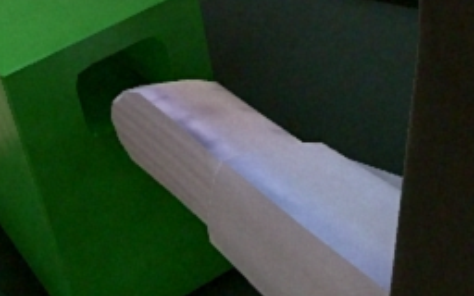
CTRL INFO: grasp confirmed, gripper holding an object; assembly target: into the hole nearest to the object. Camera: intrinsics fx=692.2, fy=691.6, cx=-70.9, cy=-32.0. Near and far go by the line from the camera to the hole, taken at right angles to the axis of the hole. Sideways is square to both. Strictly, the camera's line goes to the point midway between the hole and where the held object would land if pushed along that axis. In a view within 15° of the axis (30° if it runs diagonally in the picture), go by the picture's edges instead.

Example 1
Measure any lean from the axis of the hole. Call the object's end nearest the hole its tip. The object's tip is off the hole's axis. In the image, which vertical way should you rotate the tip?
Down
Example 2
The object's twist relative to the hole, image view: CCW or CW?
CW
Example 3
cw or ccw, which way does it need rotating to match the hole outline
ccw
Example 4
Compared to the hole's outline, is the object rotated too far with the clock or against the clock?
with
